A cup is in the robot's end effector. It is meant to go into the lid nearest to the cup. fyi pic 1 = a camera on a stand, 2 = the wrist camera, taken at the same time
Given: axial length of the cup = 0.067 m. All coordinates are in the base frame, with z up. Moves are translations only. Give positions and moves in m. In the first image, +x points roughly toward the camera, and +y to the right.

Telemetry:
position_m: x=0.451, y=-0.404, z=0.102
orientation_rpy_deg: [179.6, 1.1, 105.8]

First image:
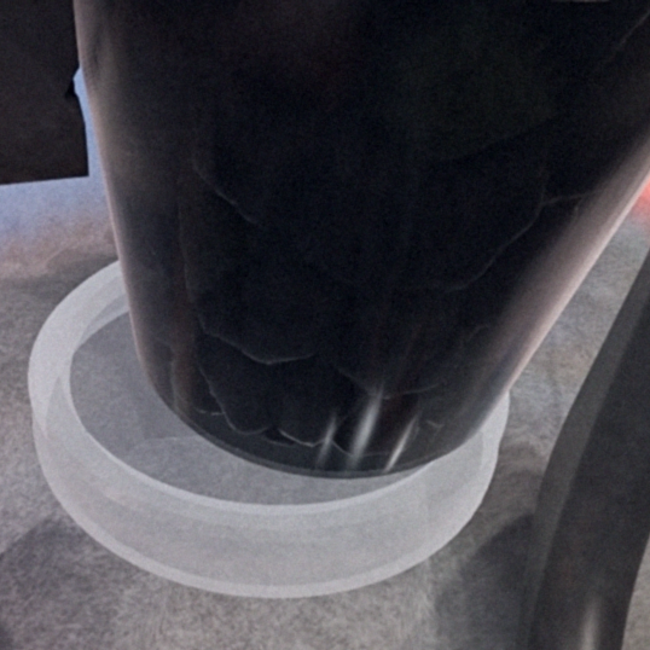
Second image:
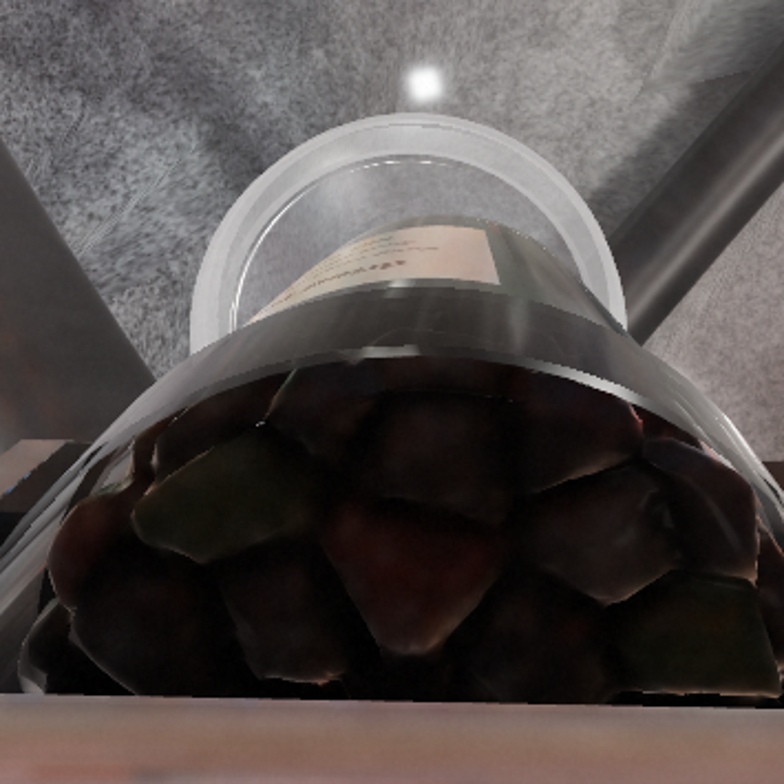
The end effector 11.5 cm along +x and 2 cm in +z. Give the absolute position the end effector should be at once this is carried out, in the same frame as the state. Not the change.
x=0.566, y=-0.404, z=0.122
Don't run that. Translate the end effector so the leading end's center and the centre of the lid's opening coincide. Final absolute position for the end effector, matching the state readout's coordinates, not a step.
x=0.449, y=-0.411, z=0.099
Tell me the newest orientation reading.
[179.6, 1.1, 105.8]
